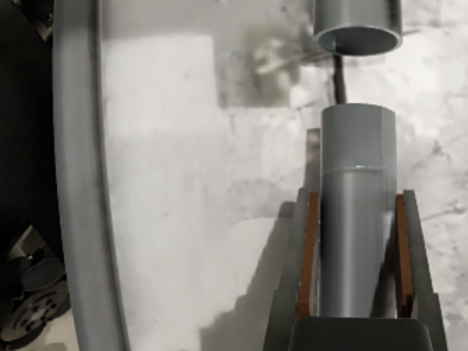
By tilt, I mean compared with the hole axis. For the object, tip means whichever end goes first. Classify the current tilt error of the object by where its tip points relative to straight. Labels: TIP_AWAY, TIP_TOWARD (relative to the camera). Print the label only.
TIP_AWAY
